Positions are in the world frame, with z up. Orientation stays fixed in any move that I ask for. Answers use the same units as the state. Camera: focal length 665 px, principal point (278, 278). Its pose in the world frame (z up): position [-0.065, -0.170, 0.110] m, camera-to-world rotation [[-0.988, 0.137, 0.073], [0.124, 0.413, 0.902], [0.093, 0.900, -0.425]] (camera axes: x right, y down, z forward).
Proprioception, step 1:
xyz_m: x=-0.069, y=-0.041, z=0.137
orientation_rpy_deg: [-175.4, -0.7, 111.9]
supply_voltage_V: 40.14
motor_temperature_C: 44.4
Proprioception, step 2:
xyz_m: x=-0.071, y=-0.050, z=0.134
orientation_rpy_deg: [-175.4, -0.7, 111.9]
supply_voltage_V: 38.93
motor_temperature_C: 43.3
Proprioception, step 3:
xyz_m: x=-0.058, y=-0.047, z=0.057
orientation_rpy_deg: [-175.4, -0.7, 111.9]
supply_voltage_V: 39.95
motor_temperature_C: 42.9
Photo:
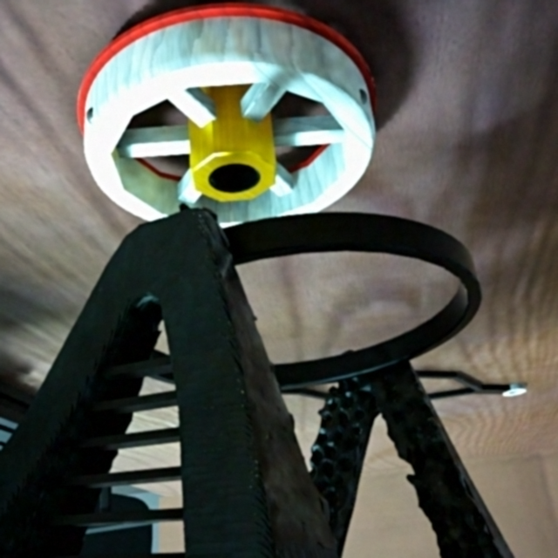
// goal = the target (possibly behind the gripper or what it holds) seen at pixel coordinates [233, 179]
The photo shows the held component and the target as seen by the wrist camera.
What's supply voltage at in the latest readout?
39.95 V

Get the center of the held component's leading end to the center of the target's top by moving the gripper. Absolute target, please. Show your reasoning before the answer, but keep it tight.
Now at x=-0.058, y=-0.047, z=0.057
Move by x=0.010, y=0.002, z=-0.034
x: -0.058 + 0.010 = -0.048
y: -0.047 + 0.002 = -0.045
z: 0.057 - 0.034 = 0.023
So: x=-0.048, y=-0.045, z=0.023

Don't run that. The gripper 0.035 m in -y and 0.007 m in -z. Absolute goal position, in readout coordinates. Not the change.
x=-0.058, y=-0.082, z=0.050
